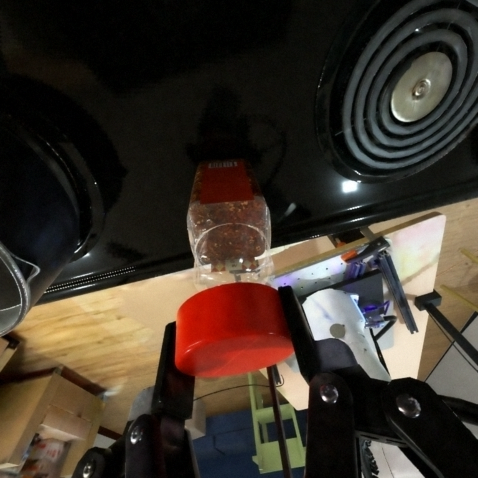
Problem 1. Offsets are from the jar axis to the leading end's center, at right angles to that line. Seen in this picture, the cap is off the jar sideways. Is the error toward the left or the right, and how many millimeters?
Toward the left, 3 mm
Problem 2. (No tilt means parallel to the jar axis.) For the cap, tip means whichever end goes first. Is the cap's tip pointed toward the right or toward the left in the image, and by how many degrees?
Toward the left, 2.8°
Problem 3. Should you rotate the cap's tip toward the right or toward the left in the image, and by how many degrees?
Toward the right, 2.8°
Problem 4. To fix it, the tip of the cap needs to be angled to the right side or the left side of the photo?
It needs to be angled to the right side.
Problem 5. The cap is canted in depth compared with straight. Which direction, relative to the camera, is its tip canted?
Toward the camera
